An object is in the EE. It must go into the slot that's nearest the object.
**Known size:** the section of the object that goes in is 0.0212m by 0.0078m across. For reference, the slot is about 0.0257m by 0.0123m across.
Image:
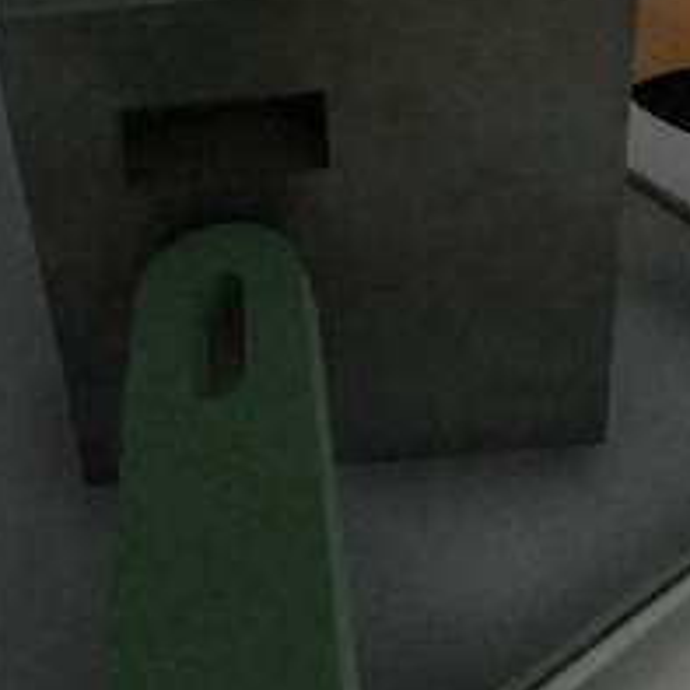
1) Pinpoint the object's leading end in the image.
[225, 244]
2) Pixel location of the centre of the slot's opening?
[222, 140]
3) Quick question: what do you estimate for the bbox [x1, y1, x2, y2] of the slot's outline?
[110, 89, 331, 188]
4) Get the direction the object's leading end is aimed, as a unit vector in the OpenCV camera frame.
[0.00, -0.76, 0.65]
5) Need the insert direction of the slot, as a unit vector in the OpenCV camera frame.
[-0.02, -0.70, 0.71]
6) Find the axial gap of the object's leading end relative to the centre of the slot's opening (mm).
2.3
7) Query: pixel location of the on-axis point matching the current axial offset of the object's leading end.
[223, 151]
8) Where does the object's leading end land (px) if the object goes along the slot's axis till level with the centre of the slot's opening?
[224, 232]
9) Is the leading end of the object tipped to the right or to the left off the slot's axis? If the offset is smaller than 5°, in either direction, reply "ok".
ok
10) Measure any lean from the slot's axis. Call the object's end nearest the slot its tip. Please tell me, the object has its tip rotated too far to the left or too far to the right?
Too far to the right.
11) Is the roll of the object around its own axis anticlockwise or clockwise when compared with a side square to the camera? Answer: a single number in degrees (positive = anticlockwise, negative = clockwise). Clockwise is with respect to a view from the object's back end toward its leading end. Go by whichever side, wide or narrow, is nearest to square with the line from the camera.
16
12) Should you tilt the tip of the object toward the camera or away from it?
away
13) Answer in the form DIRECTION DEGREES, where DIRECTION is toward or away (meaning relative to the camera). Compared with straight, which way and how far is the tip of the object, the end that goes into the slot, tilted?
toward 5
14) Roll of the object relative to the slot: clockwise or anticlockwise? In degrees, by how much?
11° anticlockwise
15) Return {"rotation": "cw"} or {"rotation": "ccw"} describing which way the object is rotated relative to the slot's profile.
{"rotation": "ccw"}
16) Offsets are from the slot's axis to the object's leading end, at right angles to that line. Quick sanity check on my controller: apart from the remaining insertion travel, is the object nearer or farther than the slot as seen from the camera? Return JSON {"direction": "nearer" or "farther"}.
{"direction": "farther"}
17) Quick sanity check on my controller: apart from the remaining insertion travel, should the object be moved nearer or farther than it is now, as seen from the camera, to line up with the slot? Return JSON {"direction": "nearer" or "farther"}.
{"direction": "nearer"}
